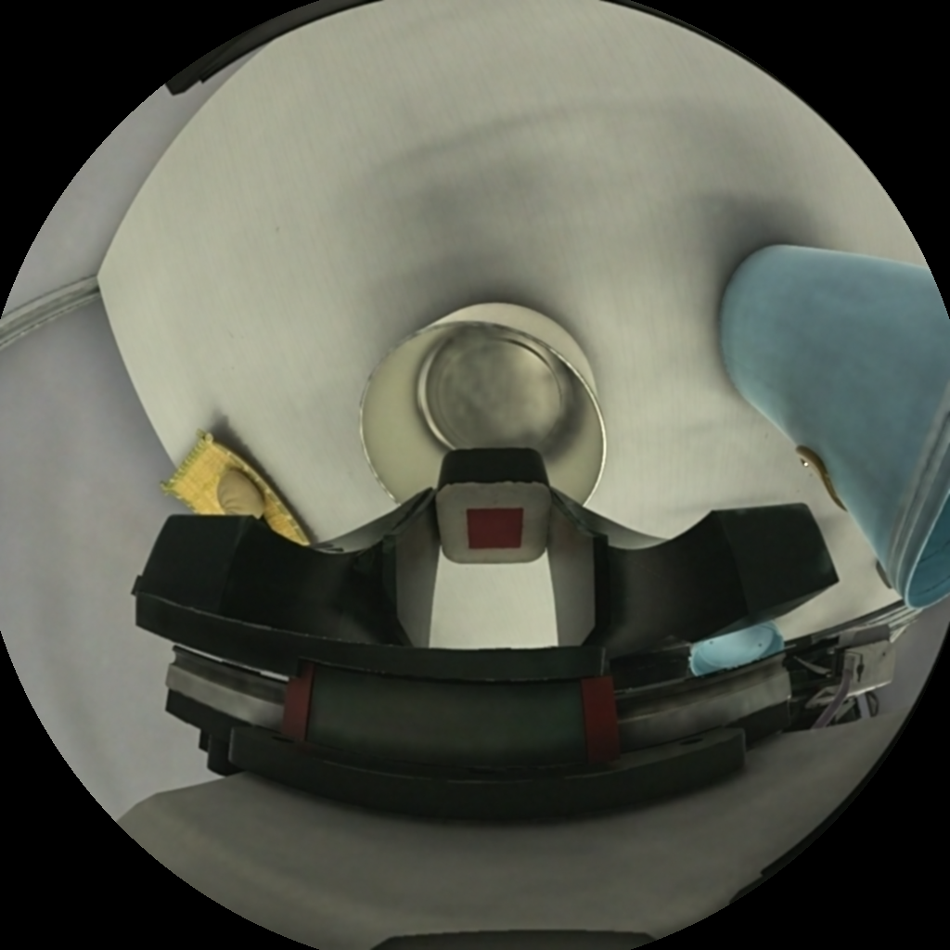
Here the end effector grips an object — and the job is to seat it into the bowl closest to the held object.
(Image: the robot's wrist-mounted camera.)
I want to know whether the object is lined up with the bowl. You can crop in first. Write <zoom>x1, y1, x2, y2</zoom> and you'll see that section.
<zoom>220, 300, 700, 780</zoom>
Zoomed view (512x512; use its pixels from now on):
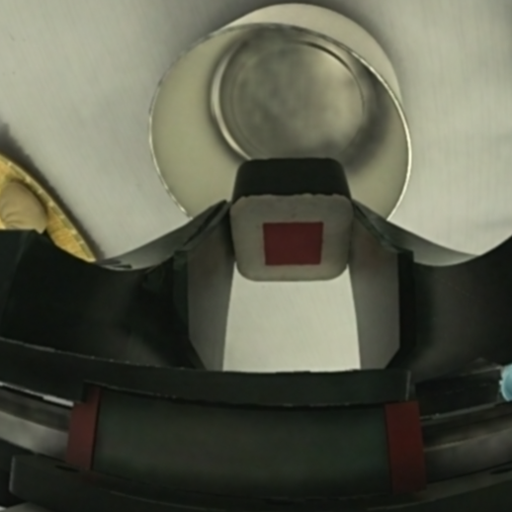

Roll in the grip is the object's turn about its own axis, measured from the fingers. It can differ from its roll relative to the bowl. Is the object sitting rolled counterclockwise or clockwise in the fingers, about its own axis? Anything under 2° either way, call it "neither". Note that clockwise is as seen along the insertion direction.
neither

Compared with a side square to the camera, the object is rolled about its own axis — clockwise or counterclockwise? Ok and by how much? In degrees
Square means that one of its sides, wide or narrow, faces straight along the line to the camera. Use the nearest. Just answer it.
1° clockwise

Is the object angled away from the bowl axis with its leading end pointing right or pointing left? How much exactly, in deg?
11° left

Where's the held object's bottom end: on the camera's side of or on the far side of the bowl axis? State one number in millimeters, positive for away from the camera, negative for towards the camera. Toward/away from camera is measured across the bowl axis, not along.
8.2

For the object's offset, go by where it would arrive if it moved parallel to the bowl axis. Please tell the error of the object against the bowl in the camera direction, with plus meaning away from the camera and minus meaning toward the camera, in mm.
+8.2 mm

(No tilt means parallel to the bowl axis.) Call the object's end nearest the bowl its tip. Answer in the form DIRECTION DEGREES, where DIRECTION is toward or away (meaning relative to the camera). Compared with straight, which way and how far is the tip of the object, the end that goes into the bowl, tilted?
away 4

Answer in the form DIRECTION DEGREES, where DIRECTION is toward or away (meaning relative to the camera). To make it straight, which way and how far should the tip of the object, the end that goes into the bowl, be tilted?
toward 4

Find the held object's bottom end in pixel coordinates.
(290, 201)

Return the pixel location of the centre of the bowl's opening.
(270, 162)

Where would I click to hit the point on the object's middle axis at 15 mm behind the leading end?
(291, 225)

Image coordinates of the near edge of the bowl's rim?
(314, 35)

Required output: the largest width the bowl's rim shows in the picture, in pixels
263

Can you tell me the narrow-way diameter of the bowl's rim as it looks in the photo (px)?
224

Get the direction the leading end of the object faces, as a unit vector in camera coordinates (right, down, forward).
[0.02, -0.56, 0.83]

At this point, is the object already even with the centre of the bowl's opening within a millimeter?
no

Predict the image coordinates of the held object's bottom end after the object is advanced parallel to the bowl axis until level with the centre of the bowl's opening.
(294, 189)

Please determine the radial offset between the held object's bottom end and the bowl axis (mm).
15.7
